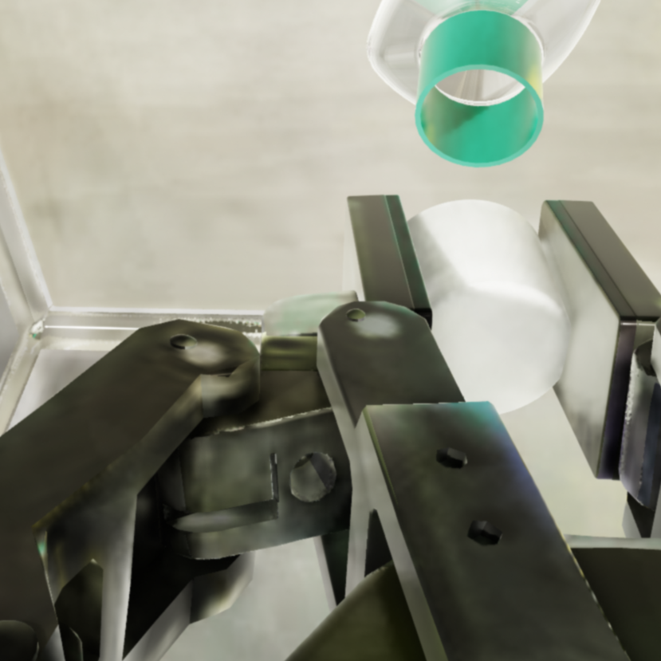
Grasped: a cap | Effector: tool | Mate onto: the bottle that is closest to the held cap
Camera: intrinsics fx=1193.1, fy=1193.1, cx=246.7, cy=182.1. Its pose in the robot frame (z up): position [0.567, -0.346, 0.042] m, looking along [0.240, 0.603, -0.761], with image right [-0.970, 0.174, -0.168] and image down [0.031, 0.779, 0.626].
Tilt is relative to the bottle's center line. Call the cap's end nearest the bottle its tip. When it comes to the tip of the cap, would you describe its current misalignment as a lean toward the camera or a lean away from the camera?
Away

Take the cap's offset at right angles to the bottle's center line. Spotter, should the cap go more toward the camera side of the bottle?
Yes

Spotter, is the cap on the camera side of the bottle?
No

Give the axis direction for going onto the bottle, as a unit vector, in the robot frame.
[0.00, 0.00, -1.00]

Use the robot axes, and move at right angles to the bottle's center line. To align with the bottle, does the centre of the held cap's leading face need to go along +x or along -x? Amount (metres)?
-x, 0.0019 m

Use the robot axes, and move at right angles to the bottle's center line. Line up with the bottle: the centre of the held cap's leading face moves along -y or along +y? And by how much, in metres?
-y, 0.0025 m

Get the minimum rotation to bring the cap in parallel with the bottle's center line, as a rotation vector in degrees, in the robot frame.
[-5, 12, 0]

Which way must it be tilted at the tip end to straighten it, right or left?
right

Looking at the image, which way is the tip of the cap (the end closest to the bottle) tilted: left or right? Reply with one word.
left
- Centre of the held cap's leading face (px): (461, 266)
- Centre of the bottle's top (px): (478, 117)
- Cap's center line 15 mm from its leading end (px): (480, 336)
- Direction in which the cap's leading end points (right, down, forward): [-0.02, -0.54, 0.84]
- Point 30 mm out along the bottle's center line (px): (474, 242)
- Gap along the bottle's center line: 0.0321 m
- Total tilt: 12°
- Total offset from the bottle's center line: 0.0031 m
